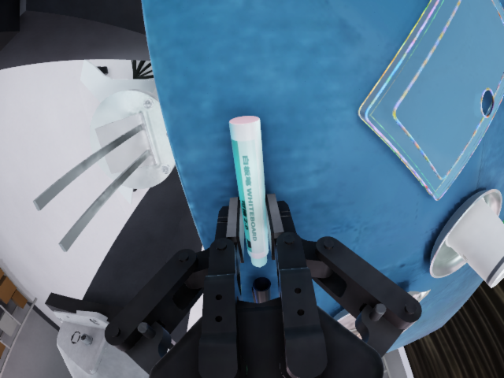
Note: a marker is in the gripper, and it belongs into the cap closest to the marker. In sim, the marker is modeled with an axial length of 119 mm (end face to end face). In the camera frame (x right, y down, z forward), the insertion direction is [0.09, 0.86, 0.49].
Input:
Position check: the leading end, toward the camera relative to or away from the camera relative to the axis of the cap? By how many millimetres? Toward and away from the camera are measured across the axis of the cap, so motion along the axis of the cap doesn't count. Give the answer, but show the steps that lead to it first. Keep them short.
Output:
Leading end at [259, 266], cap at [261, 284]
Gap along the axis ≈ 23.1 mm
Pushed straight in, it lands at [261, 282]
Its miss has a component of 1.4 px away from the camera
Scale that way ≈ 0.88 px/mm
Offset = 1.4 / 0.88 = 1.6 mm
So: Away, 1.6 mm
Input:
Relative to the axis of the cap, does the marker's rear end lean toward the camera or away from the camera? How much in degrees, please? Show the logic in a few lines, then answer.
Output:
Leading end at [259, 266]
50 mm back along its center line: [254, 221]
If it were straight, that would be at [254, 219]
The difference has a component of 2.7 px toward the camera
At about 0.91 px/mm, that's 2.7 / 0.91 = 3.0 mm
Its rear end leans asin(3.0 / 50) = 3° that way, so its leading end points away from the camera
So: Toward, 3°
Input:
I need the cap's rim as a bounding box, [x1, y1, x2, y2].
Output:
[254, 277, 269, 290]
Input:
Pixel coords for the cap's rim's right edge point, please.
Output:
[269, 283]
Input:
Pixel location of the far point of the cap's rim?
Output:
[261, 277]
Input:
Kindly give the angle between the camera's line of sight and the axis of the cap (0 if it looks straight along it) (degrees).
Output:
36°
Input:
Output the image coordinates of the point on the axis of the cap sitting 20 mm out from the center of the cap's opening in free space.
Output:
[260, 270]
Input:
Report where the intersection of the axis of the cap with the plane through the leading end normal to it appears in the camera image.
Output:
[260, 268]
